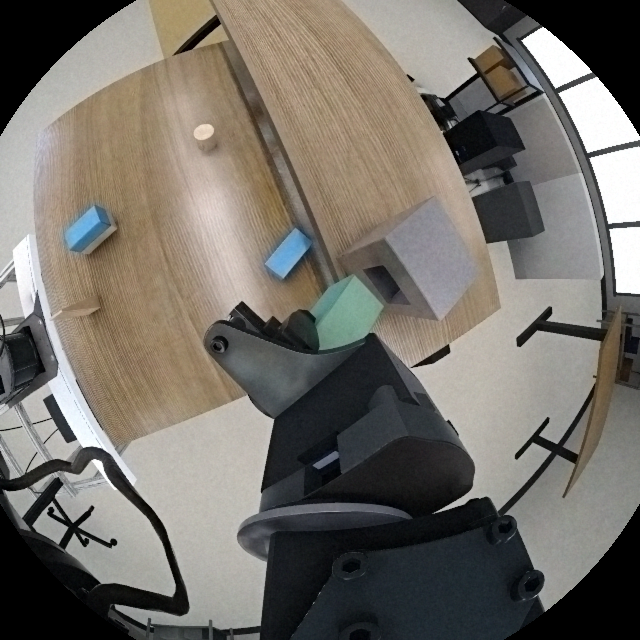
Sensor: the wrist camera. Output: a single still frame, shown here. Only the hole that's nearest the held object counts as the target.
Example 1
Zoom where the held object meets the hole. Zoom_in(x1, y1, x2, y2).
zoom_in(290, 210, 460, 380)
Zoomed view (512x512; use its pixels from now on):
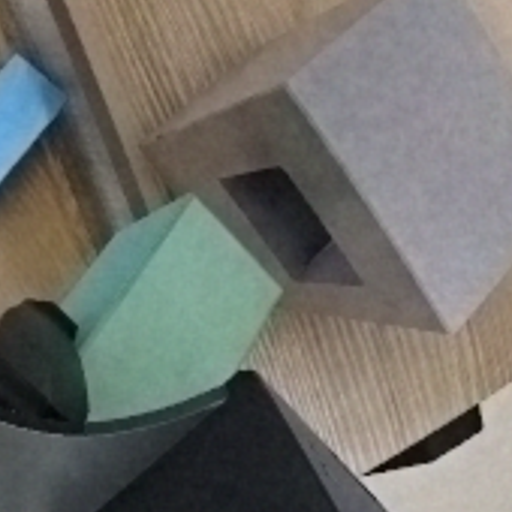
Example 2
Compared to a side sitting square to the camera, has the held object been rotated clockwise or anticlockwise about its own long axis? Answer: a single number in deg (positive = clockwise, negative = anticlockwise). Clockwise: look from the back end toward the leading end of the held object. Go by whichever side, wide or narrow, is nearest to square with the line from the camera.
+21.1
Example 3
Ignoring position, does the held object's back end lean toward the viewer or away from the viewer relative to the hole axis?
toward
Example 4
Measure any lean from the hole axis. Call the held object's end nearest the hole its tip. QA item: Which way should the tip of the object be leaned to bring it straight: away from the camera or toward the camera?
The tip should be leaned 20.3° toward the camera.
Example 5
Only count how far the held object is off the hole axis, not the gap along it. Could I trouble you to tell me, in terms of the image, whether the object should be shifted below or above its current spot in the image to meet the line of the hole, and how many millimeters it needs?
Below, 8.9 mm
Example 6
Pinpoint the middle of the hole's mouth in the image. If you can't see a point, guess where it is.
[288, 229]
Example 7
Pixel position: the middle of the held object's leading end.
[198, 258]
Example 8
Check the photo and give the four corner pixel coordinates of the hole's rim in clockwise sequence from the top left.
[217, 179], [281, 165], [366, 287], [293, 281]
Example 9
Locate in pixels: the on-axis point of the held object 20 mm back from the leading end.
[156, 323]
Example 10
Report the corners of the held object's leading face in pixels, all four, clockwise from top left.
[116, 231], [194, 187], [287, 289], [202, 317]
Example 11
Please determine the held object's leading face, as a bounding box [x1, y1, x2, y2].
[116, 187, 287, 317]
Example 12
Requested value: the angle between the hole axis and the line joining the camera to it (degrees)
67.0°
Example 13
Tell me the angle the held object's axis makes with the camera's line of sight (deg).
53.7°
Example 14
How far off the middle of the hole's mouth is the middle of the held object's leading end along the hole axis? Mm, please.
20.3 mm
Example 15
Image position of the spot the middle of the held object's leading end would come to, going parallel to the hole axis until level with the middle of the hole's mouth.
[260, 201]
